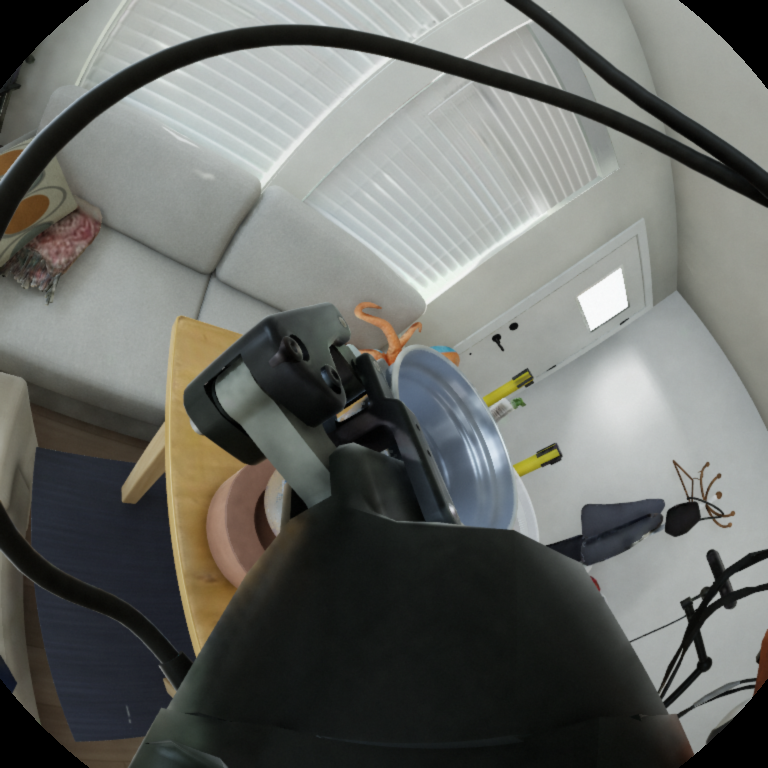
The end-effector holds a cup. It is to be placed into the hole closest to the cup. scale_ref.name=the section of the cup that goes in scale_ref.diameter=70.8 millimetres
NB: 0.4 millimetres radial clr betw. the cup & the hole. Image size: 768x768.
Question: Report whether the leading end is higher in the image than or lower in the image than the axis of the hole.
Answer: higher

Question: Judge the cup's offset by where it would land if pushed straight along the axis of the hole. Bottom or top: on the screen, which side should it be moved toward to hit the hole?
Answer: bottom

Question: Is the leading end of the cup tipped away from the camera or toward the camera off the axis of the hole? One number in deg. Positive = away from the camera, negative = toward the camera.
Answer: 1

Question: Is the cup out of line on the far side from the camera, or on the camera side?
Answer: On the camera side, 10 mm.

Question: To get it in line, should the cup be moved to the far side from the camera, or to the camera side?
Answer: To the far side from the camera, 10 mm.

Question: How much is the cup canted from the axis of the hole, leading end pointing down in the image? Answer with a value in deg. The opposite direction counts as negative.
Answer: -1

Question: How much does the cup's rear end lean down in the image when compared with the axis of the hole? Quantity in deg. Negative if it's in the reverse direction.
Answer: 1

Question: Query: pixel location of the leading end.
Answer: (307, 509)

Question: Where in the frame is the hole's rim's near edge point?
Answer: (258, 540)

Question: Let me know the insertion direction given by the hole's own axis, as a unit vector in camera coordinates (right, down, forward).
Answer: [-0.72, 0.50, 0.48]

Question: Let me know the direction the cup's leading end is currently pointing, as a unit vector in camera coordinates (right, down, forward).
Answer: [-0.72, 0.48, 0.51]

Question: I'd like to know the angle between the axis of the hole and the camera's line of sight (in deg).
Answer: 36°

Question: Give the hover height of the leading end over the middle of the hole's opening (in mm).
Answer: 31 mm

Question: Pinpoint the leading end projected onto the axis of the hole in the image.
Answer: (321, 515)
